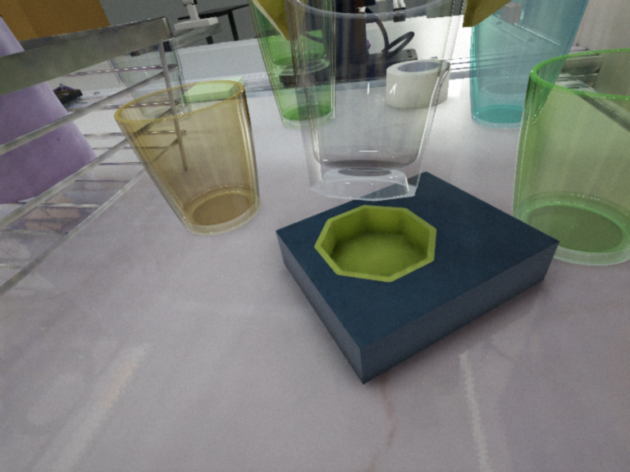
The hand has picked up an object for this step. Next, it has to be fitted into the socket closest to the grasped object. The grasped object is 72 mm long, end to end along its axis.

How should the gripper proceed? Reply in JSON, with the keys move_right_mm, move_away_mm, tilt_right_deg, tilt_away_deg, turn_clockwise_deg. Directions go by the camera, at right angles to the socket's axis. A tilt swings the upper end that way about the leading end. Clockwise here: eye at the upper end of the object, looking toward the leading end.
{"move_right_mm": 4.3, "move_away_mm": -2.6, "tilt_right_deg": -5, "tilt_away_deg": -19, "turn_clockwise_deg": 0}

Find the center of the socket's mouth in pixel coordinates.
(374, 237)

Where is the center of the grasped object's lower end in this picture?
(363, 188)

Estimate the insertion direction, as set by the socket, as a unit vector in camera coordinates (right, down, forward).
[0.13, 0.78, 0.61]

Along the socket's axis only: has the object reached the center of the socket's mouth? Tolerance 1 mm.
No

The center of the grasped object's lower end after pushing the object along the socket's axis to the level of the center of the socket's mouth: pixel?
(365, 234)

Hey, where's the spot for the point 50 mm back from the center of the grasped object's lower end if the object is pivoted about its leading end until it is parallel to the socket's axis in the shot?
(357, 61)

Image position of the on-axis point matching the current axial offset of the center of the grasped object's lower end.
(373, 190)
